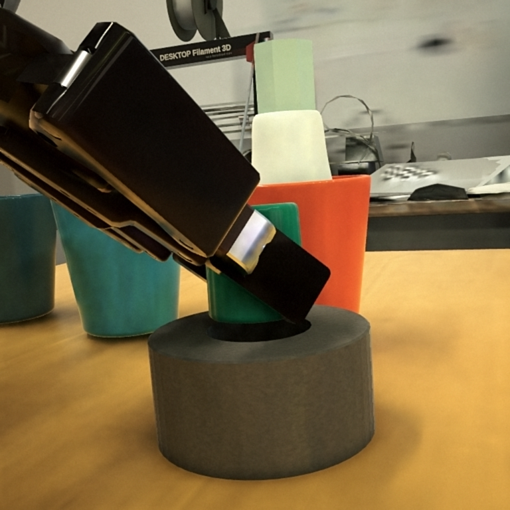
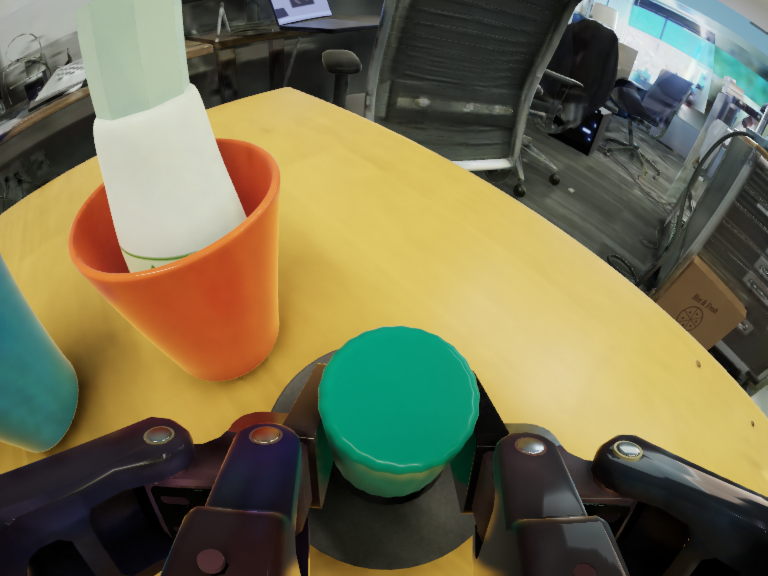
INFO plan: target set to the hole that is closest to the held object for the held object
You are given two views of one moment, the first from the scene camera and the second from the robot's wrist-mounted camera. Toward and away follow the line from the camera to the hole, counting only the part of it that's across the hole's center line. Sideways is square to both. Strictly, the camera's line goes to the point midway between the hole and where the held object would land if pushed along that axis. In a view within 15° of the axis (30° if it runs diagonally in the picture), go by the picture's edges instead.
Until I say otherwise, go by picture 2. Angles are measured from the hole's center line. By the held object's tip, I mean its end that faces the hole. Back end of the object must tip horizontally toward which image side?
Right
